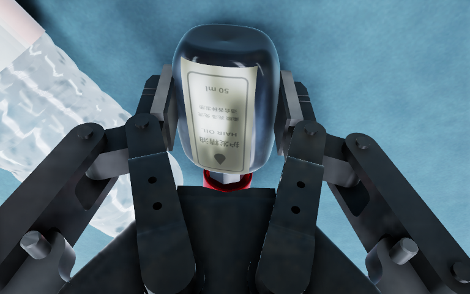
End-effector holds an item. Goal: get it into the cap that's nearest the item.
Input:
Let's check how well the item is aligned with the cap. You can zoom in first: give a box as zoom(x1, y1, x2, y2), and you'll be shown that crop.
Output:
zoom(150, 60, 330, 240)
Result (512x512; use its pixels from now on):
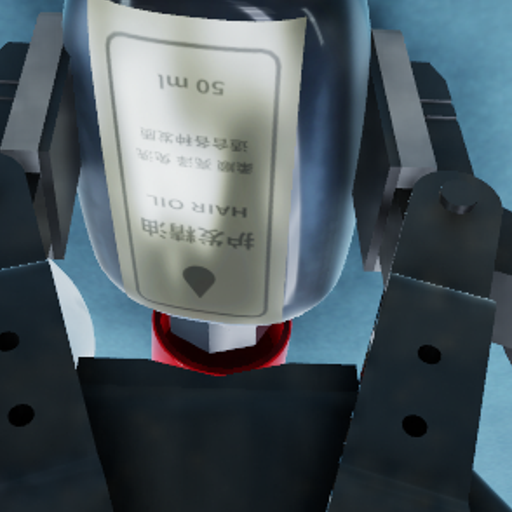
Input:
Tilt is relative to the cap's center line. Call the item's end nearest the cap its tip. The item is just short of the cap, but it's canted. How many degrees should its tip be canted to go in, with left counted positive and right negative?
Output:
+4°
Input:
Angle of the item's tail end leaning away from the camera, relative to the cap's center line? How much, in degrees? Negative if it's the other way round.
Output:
-2
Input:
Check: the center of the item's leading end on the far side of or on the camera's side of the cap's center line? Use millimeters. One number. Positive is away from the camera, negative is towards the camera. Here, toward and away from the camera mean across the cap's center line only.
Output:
1.8
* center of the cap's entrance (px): (222, 317)
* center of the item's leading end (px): (221, 304)
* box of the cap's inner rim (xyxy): [160, 270, 282, 369]
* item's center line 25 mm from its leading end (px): (219, 230)
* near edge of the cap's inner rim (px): (216, 368)
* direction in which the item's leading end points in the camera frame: [-0.01, 0.65, 0.76]
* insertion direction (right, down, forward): [-0.09, 0.67, 0.74]
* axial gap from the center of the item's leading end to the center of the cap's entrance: 2.2 mm
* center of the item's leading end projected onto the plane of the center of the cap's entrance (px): (220, 310)
